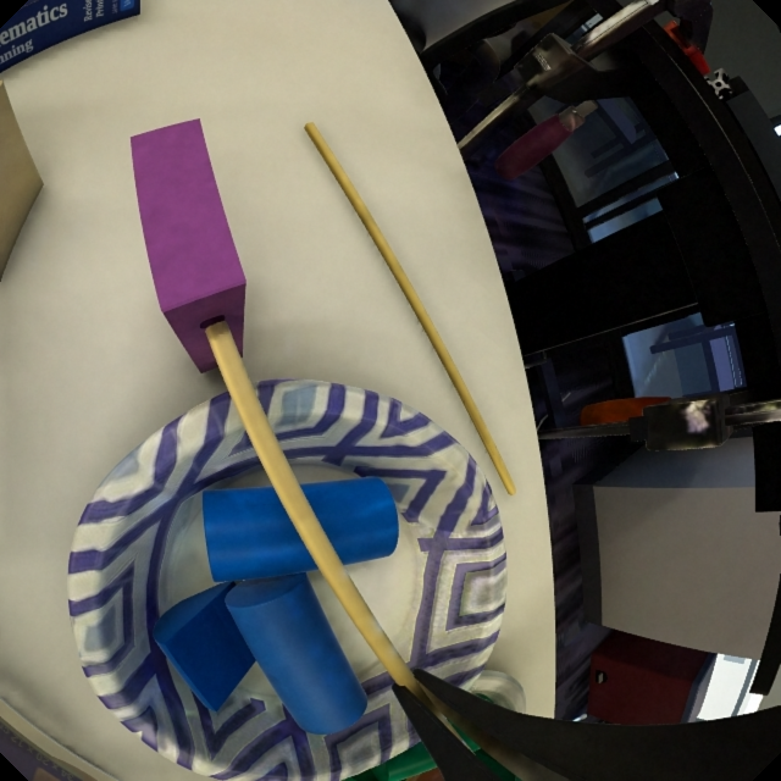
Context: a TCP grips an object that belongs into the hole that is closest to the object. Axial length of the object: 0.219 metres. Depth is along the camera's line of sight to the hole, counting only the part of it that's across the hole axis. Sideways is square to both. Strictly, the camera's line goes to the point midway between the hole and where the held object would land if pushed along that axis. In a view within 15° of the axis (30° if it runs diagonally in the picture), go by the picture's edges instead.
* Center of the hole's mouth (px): (212, 322)
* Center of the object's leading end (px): (215, 326)
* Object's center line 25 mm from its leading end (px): (261, 434)
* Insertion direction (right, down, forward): [-0.38, -0.92, -0.05]
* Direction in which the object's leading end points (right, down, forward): [-0.42, -0.91, -0.04]
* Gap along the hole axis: 2.4 mm
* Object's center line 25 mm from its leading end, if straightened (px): (257, 436)
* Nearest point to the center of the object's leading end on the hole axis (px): (215, 331)
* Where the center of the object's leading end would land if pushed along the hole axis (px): (212, 316)
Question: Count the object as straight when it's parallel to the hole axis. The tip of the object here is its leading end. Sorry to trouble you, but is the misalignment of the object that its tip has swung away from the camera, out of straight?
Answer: Yes
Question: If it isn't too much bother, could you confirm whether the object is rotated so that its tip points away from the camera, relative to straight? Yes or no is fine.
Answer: Yes
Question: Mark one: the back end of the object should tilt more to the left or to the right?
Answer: left
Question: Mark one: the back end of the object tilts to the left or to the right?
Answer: right
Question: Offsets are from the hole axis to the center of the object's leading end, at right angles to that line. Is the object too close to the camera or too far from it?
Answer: Too close
